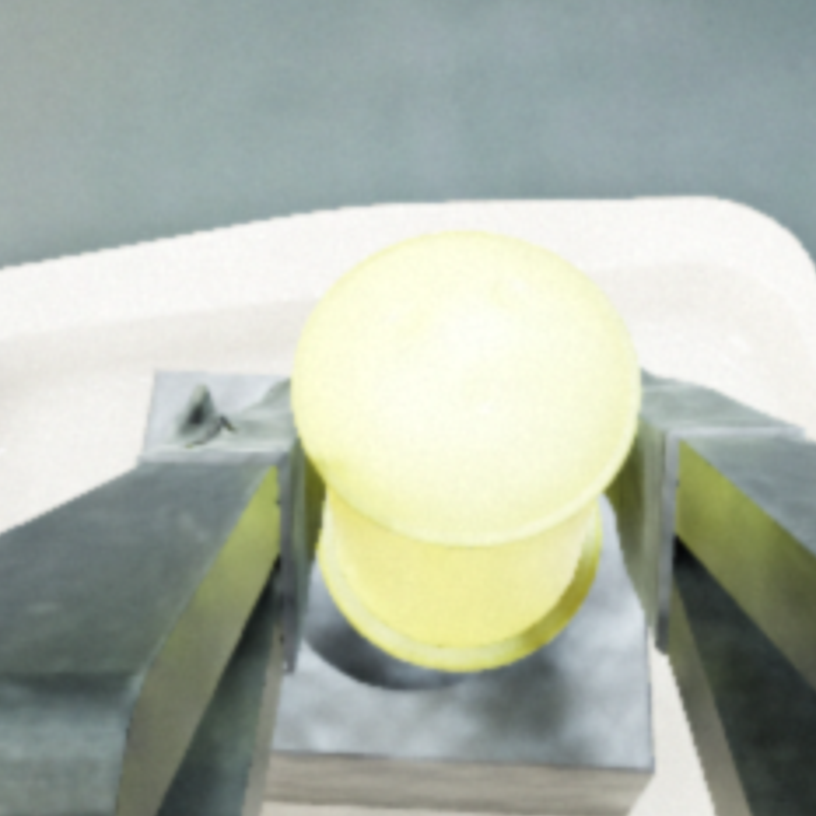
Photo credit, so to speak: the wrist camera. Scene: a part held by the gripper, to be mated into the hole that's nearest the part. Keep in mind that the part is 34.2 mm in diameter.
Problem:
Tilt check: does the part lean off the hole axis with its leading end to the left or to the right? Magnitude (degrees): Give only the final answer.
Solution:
1 degree right
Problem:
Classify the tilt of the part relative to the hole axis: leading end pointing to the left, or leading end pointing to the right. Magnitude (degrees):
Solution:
1 degree right
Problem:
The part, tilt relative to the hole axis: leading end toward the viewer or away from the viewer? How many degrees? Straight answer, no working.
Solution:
2 degrees away
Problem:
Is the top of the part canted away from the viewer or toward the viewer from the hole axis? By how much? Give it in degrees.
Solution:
2 degrees toward
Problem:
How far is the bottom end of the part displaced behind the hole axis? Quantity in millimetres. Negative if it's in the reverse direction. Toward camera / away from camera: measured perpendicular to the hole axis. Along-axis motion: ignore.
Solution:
-2
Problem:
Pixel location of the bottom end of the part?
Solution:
(458, 528)
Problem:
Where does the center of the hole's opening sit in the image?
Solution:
(411, 553)
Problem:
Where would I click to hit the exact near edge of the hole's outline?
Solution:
(401, 691)
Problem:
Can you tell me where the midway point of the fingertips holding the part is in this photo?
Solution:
(457, 388)
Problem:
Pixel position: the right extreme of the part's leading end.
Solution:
(601, 537)
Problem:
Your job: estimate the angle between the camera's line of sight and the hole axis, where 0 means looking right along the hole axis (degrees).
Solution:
21
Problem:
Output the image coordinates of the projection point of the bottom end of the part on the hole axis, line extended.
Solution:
(412, 510)
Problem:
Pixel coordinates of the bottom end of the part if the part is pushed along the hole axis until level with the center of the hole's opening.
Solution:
(454, 570)
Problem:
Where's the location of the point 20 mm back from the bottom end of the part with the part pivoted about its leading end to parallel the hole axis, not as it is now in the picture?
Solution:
(465, 456)
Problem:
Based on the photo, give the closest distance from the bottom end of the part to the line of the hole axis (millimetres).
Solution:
6
